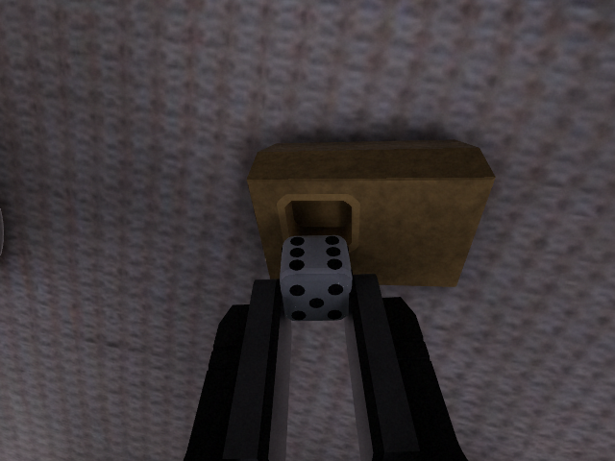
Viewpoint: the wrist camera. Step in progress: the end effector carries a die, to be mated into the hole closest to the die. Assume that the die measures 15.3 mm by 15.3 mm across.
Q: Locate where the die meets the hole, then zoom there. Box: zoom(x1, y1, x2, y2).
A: zoom(230, 150, 420, 340)
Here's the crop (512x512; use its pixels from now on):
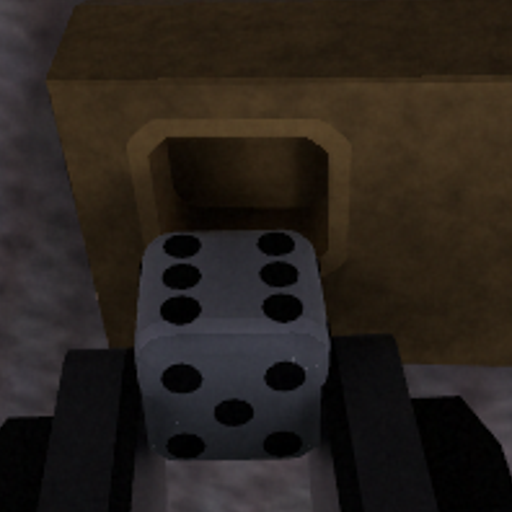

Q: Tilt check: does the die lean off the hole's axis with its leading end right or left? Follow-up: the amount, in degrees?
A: left, 5°

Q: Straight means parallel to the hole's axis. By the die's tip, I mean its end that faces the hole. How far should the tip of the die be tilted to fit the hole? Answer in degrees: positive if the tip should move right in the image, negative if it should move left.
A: +5°

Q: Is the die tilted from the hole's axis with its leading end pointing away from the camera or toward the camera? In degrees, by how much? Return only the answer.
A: away, 7°

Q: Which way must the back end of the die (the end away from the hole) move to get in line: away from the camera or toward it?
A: Away from the camera
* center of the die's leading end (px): [228, 284]
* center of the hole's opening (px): [241, 205]
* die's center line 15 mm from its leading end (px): [233, 410]
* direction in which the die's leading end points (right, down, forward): [-0.01, -0.60, 0.80]
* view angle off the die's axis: 41°
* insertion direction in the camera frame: [0.09, -0.68, 0.73]
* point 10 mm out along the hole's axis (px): [233, 277]
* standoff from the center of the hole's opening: 11 mm
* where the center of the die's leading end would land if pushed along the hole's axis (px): [237, 205]
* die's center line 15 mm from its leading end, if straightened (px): [214, 422]
